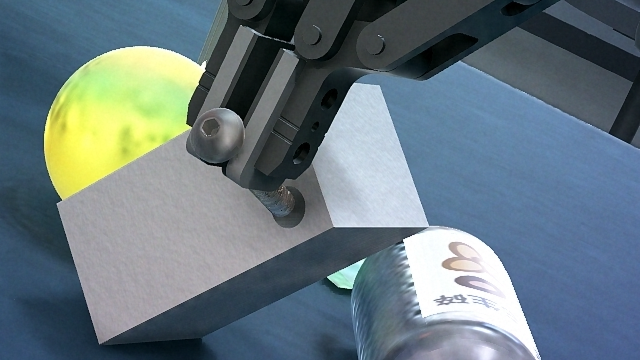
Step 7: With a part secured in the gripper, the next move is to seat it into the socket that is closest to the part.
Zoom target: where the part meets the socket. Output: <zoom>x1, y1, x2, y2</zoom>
<zoom>250, 160, 350, 260</zoom>
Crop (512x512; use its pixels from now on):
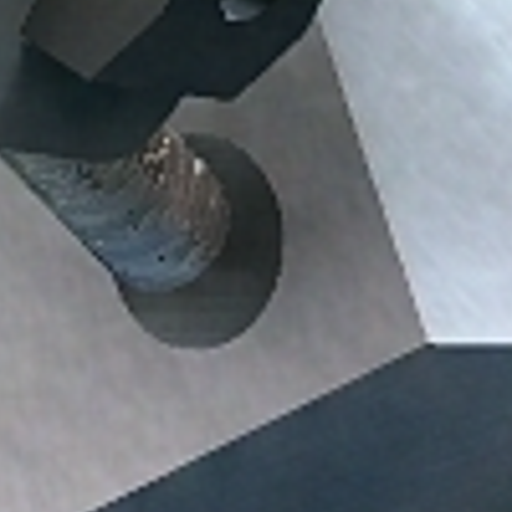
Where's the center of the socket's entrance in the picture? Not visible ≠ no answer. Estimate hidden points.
(195, 242)
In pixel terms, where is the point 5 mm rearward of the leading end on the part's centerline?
(136, 197)
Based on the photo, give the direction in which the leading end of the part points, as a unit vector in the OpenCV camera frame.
[0.33, 0.38, 0.87]
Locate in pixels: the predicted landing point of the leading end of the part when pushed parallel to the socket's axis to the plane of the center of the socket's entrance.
(189, 231)
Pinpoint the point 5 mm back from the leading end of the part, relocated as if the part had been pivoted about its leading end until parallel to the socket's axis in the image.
(114, 229)
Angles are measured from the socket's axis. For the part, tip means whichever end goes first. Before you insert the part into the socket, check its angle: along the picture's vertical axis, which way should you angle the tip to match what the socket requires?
Up
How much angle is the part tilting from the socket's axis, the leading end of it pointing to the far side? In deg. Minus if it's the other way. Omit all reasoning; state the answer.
+14.1
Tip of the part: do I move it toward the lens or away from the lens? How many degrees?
Toward the lens, 14.1°
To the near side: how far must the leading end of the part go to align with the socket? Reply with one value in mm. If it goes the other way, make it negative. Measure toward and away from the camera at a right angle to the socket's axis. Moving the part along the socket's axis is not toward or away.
0
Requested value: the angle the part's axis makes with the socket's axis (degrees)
25.4
